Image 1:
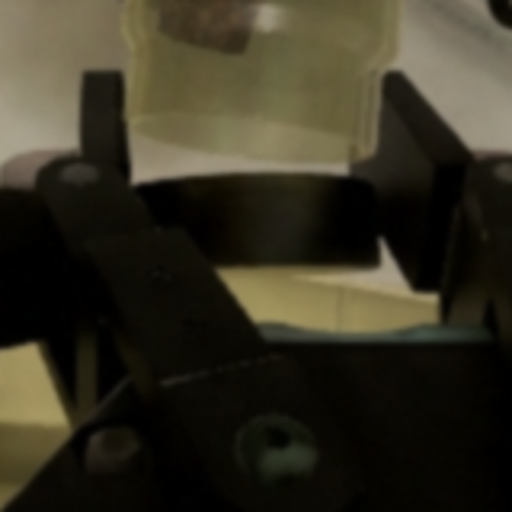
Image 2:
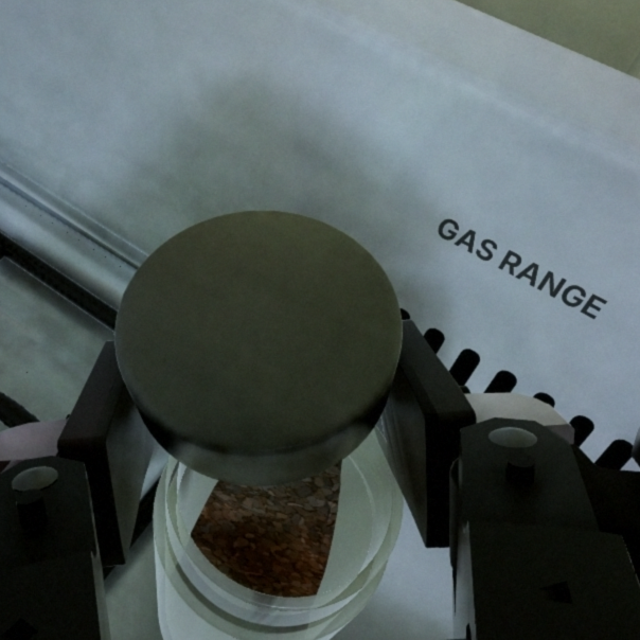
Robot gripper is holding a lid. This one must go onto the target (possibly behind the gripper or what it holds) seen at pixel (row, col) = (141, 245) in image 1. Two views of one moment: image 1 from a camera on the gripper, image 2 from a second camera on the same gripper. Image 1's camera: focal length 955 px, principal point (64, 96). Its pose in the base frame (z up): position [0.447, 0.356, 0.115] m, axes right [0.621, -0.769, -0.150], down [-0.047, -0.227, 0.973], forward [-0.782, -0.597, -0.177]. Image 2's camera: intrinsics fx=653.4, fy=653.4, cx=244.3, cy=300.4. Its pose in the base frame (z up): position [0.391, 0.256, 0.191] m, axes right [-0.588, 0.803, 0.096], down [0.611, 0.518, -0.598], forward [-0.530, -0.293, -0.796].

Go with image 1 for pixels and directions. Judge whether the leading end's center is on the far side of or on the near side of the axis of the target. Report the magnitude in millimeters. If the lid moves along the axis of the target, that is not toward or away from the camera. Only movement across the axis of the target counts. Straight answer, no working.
19 mm to the far side
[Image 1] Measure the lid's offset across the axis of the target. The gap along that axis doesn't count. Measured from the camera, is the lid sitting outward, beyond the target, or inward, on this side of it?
Outward
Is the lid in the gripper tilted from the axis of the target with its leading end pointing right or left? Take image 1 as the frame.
left
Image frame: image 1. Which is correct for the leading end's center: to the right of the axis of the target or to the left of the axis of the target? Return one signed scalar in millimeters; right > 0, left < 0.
0
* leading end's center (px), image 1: (241, 189)
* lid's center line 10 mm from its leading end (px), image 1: (244, 248)
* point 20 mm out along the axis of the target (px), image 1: (229, 273)
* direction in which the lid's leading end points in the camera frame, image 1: [-0.01, -0.97, 0.22]
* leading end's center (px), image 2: (260, 360)
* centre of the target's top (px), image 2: (286, 479)
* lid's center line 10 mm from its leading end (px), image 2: (257, 329)
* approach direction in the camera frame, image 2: [-0.10, 0.60, 0.80]
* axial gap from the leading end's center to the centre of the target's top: 5 mm
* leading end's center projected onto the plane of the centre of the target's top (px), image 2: (256, 376)
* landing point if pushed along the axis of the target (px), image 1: (245, 159)
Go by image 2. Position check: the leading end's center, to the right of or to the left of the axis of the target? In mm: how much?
9 mm left
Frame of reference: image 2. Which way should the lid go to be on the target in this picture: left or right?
right
